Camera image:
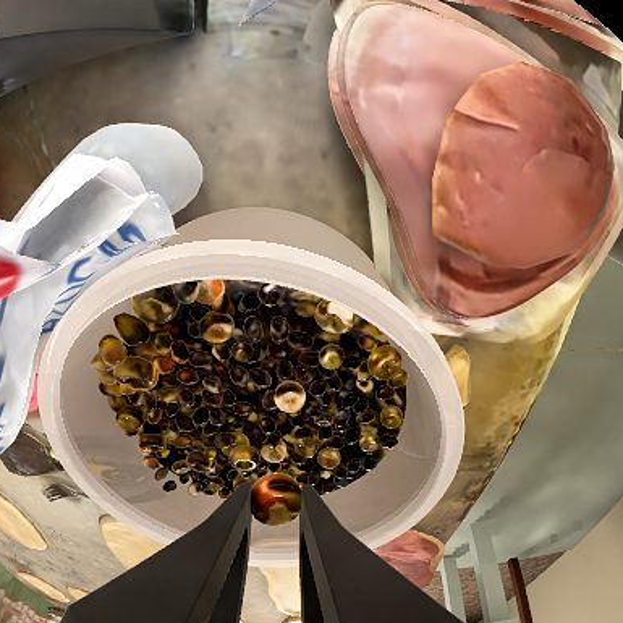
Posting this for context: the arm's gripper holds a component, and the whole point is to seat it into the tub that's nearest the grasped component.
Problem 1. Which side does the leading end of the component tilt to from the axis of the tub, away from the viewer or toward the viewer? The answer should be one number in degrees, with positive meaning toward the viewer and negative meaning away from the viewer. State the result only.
-23
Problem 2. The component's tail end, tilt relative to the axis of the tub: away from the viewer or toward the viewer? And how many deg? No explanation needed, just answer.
23° toward
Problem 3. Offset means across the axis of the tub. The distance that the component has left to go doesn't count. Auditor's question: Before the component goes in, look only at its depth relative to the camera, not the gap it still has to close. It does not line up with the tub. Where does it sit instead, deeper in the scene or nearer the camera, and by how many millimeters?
Nearer the camera, 29.2 mm
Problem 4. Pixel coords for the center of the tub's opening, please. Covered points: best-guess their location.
(241, 478)
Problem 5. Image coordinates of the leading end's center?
(274, 493)
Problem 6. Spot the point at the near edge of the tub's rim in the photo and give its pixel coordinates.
(258, 279)
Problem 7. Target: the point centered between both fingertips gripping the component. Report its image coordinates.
(276, 497)
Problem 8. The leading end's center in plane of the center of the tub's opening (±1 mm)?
No
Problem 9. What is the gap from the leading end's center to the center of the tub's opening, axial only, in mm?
26.1
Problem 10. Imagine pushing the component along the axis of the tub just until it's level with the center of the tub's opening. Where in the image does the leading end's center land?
(279, 437)
